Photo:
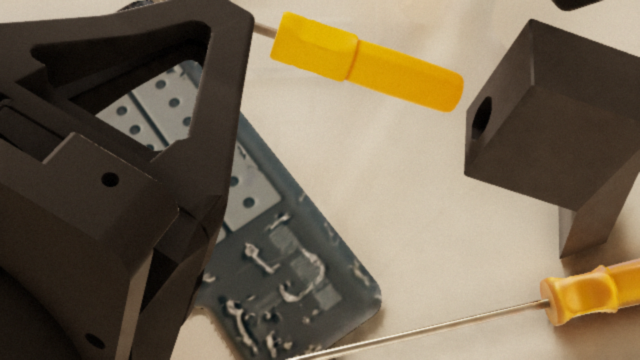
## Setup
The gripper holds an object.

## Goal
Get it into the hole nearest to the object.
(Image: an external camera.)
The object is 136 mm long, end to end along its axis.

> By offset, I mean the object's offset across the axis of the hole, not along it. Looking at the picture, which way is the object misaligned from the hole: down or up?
Up
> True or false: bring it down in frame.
True
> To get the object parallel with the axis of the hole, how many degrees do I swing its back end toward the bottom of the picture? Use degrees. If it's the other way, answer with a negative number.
0
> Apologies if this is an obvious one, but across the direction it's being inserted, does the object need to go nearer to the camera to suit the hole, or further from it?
nearer
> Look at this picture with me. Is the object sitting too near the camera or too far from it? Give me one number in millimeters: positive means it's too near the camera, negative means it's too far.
-2.7 mm
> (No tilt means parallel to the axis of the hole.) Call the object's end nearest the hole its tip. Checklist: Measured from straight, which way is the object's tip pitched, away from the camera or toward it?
The tip is pitched 2° toward the camera.
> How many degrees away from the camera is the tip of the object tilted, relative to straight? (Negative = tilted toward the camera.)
-2°
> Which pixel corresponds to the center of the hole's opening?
[481, 118]
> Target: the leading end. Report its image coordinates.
[458, 95]
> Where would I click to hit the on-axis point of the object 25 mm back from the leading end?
[370, 66]
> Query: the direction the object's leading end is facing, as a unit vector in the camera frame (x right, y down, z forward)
[0.95, 0.30, 0.12]
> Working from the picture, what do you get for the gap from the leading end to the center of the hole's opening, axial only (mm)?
7.4
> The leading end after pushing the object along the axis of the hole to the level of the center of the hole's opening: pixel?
[483, 103]
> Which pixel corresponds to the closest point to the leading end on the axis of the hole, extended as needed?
[456, 110]
